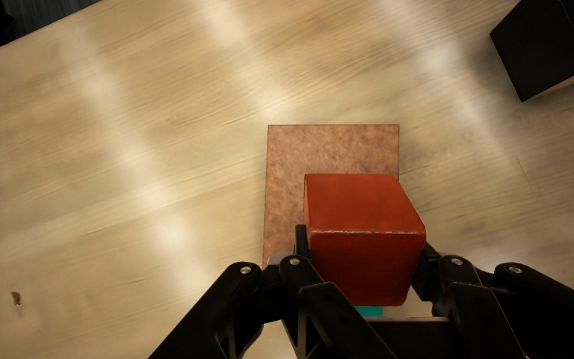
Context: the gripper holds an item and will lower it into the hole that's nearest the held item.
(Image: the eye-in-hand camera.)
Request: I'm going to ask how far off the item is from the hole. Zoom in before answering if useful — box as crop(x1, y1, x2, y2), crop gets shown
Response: crop(270, 130, 460, 320)
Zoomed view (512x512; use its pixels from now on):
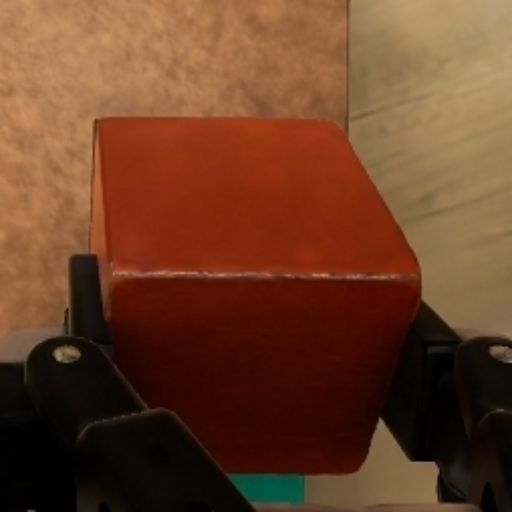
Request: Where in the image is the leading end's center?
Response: (203, 210)
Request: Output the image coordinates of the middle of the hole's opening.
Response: (182, 211)
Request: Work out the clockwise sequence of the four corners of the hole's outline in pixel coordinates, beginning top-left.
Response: (93, 118), (279, 122), (276, 309), (87, 298)
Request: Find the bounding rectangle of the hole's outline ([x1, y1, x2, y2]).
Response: [87, 118, 279, 309]
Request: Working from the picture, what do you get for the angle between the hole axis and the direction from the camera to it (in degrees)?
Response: 2°
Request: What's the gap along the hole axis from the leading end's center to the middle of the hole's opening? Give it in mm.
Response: Hard to tell when looking along the axis: roughly 31 to 55 mm. A look from the side would settle it.
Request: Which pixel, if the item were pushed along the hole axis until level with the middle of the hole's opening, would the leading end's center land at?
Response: (196, 206)
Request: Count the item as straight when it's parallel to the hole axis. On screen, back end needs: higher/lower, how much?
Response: Higher, 36°
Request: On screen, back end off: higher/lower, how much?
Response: Lower, 36°
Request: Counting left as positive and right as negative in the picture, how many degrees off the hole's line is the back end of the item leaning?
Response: -6°
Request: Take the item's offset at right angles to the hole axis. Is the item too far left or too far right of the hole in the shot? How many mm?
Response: Right, 3.8 mm
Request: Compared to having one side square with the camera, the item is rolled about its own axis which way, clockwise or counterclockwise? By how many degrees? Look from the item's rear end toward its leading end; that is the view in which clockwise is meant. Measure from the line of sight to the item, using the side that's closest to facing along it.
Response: Clockwise, 18°
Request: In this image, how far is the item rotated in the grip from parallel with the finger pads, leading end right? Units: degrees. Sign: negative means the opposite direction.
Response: 0
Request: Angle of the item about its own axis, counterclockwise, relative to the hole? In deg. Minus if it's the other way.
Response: -1
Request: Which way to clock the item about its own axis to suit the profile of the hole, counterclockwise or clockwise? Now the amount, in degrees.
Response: Counterclockwise, 1°
